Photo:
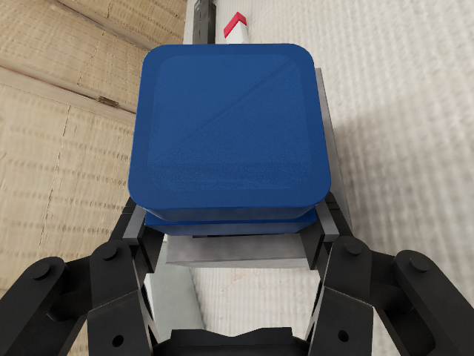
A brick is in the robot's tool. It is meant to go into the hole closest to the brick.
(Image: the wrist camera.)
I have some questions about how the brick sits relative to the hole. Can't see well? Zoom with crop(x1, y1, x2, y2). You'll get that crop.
crop(70, 10, 360, 300)
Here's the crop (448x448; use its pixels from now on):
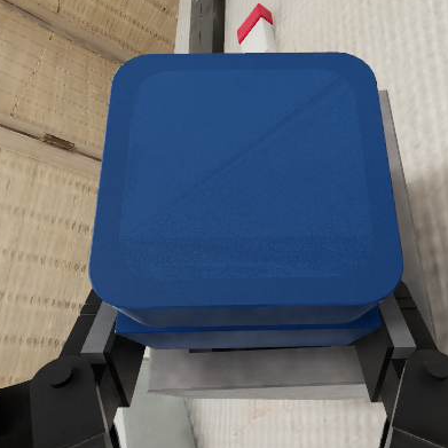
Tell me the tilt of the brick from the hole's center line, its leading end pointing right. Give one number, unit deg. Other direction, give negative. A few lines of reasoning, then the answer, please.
Leading end at (249, 256)
50 mm back along its center line: (246, 184)
If it were straight, that would be at (220, 175)
The difference has a component of 22.1 px right
At about 4.34 px/mm, that's 22.1 / 4.34 = 5.1 mm
Its rear end leans asin(5.1 / 50) = 6° that way, so its leading end points left
Answer: -6
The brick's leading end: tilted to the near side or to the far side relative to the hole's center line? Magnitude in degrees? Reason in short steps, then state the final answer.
If it were straight, the brick would be seen about 23° from end-on
It's seen about 19° from end-on
Its rear end leans 23 - 19 = 4° to the near side, so its leading end points to the far side
Answer: 4 deg to the far side
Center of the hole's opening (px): (278, 259)
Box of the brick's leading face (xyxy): [153, 176, 347, 349]
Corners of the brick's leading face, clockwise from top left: (164, 179), (331, 176), (347, 345), (153, 349)
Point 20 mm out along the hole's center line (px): (274, 236)
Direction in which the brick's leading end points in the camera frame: [0.00, 0.32, 0.95]
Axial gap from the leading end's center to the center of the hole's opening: 5.6 mm
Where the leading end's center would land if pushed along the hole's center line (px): (251, 262)
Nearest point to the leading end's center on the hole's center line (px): (277, 253)
